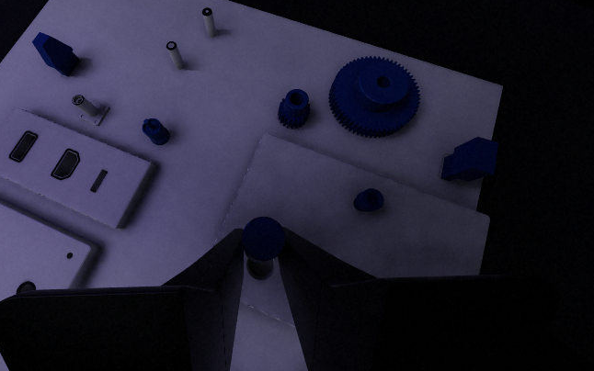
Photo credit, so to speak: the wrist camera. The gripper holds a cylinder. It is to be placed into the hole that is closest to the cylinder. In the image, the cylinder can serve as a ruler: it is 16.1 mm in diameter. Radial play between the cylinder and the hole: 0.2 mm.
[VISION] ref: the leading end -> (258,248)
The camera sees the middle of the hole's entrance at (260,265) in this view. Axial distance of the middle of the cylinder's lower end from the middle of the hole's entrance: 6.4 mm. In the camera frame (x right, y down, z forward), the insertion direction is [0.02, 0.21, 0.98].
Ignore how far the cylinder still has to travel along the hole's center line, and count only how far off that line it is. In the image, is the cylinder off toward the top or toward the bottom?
Top

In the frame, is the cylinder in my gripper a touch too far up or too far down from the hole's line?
up

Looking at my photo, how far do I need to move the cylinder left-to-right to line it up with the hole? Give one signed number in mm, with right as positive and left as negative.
+1.3 mm

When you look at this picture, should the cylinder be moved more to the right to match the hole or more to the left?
right

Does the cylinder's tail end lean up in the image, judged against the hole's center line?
yes

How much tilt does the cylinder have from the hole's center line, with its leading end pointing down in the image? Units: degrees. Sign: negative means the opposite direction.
+6

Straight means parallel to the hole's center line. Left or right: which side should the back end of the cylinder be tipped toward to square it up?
Left

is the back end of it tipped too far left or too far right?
right
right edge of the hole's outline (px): (275,265)
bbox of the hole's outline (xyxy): [246, 250, 274, 279]
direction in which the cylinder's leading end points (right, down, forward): [-0.02, 0.31, 0.95]
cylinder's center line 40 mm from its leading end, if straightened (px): (257,250)
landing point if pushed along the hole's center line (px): (258,247)
